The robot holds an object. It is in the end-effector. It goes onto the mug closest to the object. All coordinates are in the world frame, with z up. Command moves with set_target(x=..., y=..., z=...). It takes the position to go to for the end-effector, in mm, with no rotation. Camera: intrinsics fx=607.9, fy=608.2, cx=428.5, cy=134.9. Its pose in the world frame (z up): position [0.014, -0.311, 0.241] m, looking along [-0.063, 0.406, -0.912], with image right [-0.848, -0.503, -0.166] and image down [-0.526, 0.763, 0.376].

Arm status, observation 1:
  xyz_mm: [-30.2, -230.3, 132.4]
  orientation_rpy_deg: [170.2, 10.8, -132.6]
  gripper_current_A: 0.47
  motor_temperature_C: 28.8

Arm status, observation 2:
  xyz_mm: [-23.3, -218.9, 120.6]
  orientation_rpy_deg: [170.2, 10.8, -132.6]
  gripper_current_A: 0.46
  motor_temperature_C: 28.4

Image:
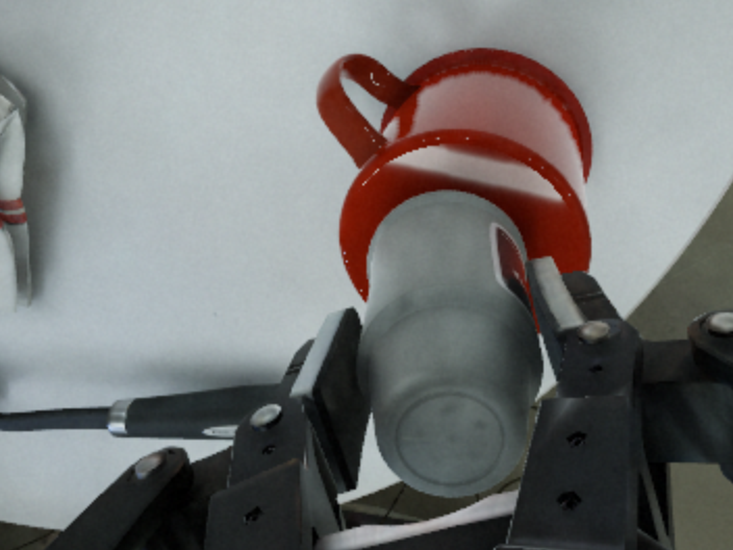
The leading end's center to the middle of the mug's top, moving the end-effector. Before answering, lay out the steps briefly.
Now at [-23.3, -218.9, 120.6]
Move by [-3.8, 2.3, -11.0]
x: -23.3 - 3.8 = -27.1
y: -218.9 + 2.3 = -216.6
z: 120.6 - 11.0 = 109.6
Answer: set_target(x=-27.1, y=-216.6, z=109.6)
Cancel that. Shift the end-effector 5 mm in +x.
set_target(x=-18.3, y=-218.9, z=120.6)
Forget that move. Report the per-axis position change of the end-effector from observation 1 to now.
[6.9, 11.4, -11.8]
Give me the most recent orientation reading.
[170.2, 10.8, -132.6]
